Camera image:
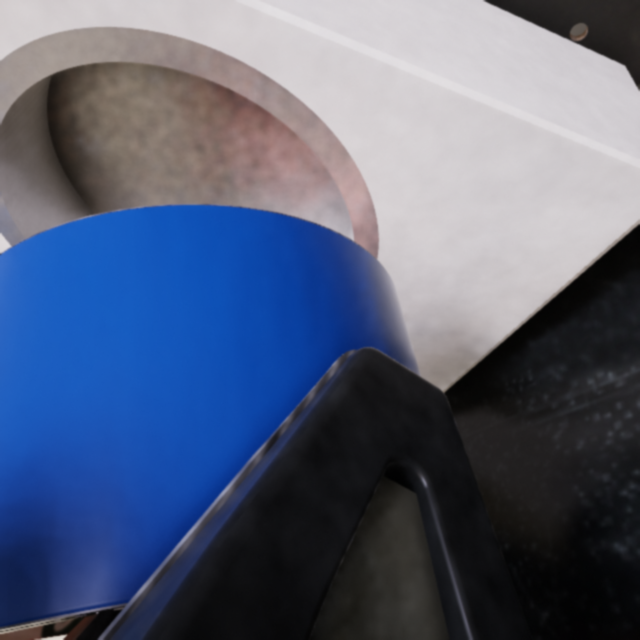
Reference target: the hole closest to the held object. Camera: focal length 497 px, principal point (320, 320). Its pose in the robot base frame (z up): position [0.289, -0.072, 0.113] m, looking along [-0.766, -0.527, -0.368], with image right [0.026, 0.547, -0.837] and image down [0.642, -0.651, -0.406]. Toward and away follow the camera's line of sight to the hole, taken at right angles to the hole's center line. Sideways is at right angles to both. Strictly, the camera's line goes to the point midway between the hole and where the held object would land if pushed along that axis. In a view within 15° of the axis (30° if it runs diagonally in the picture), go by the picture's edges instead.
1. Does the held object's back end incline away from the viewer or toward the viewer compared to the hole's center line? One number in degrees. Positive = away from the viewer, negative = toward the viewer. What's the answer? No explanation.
1

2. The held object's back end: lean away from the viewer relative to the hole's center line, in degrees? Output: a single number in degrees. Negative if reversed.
1

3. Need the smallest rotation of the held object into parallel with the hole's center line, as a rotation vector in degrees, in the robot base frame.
[-4, -17, -1]

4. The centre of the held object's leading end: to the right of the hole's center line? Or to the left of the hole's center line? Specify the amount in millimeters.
right, 11.9 mm

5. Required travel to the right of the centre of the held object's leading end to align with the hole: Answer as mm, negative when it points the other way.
-11.9

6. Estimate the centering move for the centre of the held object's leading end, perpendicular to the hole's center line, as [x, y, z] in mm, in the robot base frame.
[-1.4, -5.5, 11.2]

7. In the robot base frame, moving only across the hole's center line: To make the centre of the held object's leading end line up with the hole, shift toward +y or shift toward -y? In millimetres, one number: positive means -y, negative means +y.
5.5

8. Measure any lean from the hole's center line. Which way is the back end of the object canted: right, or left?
It's canted right.

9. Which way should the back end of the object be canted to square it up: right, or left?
It should be canted left.

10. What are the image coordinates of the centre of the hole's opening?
(181, 239)

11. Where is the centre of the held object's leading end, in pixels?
(201, 343)

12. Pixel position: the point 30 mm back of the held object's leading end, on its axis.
(209, 490)

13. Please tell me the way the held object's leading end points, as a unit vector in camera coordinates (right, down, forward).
[-0.16, -0.86, 0.49]

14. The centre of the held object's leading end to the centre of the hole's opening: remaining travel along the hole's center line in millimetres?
29.2 mm

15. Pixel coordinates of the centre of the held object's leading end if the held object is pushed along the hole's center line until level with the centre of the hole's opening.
(232, 246)

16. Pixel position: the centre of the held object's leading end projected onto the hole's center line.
(142, 334)

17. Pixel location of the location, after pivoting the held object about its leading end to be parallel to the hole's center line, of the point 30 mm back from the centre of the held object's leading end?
(156, 484)
